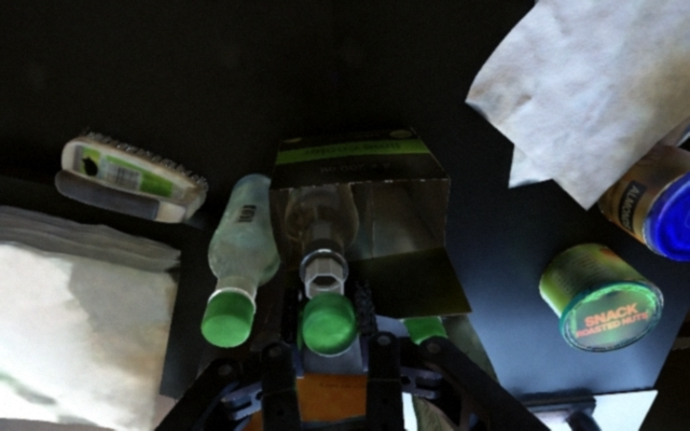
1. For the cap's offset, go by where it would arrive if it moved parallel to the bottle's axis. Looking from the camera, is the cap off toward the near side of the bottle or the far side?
Far side
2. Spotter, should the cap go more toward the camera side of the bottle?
Yes
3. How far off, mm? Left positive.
-1.6 mm
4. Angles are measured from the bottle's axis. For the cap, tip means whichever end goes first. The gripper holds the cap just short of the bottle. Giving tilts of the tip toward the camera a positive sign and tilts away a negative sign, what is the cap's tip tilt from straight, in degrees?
-9°
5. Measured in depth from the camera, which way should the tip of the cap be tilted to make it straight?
Toward the camera
